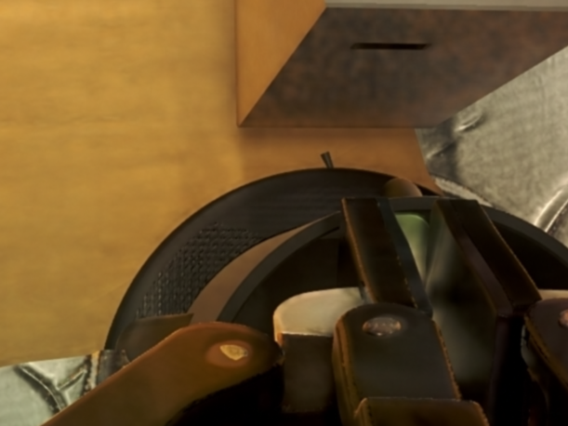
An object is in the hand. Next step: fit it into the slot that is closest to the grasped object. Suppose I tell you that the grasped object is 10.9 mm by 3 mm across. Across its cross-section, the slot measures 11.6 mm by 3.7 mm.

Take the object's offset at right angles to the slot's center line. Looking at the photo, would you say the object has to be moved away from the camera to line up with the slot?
Yes

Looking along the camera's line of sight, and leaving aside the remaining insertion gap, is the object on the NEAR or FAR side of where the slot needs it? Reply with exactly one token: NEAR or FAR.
NEAR
